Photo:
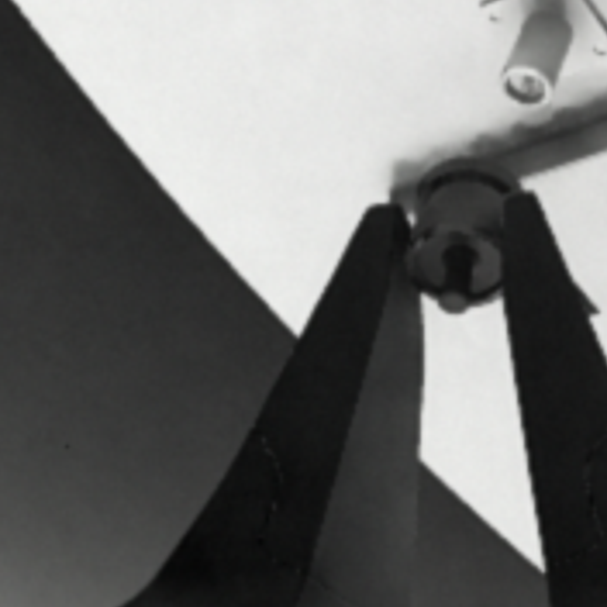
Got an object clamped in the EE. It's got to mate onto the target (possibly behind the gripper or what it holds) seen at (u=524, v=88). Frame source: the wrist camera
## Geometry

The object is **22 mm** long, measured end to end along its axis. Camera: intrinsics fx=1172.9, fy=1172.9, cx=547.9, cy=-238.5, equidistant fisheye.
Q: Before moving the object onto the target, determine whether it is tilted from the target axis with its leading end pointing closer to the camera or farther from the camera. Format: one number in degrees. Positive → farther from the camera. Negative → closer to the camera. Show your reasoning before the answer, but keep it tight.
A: Leading end at (472, 200)
20 mm back along its center line: (455, 293)
If it were straight, that would be at (425, 308)
The difference has a component of 21.5 px closer to the camera
At about 5.03 px/mm, that's 21.5 / 5.03 = 4.3 mm
Its tail end leans asin(4.3 / 20) = 12° that way, so its leading end points farther from the camera
=> 12
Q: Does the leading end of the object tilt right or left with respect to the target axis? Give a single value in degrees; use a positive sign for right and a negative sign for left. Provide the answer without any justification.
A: -7
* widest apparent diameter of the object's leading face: 112 px
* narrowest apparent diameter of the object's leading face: 89 px
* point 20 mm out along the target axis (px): (488, 175)
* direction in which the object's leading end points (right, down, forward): [0.04, -0.22, 0.97]
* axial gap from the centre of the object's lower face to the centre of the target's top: 25.6 mm
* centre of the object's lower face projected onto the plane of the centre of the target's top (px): (519, 86)
